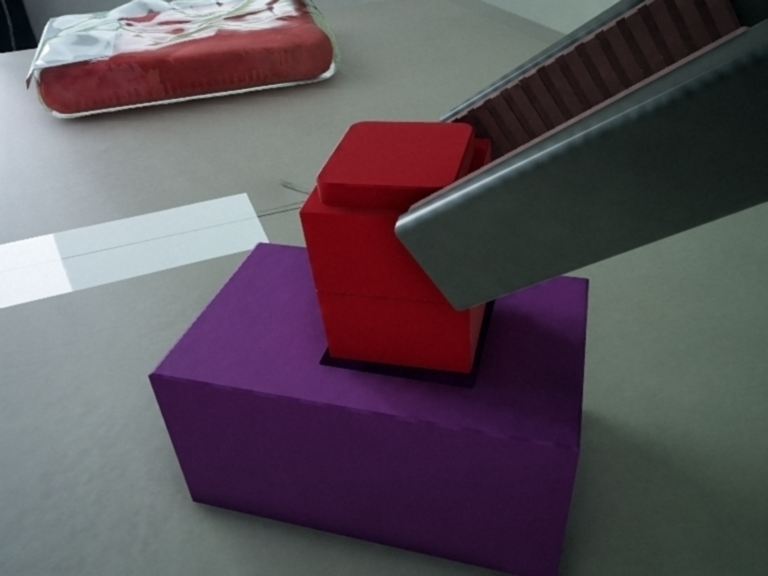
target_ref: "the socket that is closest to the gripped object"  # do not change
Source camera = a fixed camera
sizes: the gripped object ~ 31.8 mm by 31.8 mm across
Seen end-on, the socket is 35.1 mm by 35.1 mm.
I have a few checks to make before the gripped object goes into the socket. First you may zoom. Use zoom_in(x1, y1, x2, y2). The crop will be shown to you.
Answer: zoom_in(190, 100, 560, 470)
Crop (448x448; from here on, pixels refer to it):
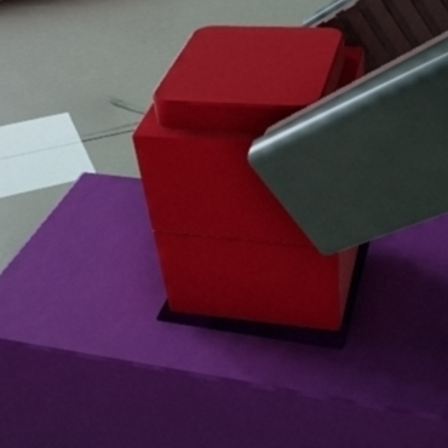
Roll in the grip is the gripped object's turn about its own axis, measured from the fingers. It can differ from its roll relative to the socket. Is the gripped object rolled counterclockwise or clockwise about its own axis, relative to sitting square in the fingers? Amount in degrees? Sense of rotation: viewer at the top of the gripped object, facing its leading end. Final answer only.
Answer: clockwise, 1.3 deg
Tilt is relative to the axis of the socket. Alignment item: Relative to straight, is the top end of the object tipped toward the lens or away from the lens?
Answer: The top end is tipped 3.4° toward the lens.
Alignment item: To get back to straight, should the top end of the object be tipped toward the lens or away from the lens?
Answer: The top end should be tipped 3.4° away from the lens.
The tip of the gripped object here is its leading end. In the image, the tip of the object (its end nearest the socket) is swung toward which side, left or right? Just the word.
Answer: right
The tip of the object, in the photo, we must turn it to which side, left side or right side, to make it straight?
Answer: left
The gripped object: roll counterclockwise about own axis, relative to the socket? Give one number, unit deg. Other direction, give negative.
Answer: 0.7
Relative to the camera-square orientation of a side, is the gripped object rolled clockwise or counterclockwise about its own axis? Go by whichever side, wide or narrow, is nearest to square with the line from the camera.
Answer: clockwise
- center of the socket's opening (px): [269, 274]
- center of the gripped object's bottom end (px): [271, 263]
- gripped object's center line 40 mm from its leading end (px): [253, 79]
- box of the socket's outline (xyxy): [155, 214, 371, 350]
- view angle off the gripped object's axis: 48.6 deg
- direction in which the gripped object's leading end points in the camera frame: [0.10, 0.77, 0.62]
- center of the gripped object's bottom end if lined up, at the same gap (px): [269, 262]
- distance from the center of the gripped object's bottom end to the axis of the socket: 0.4 mm
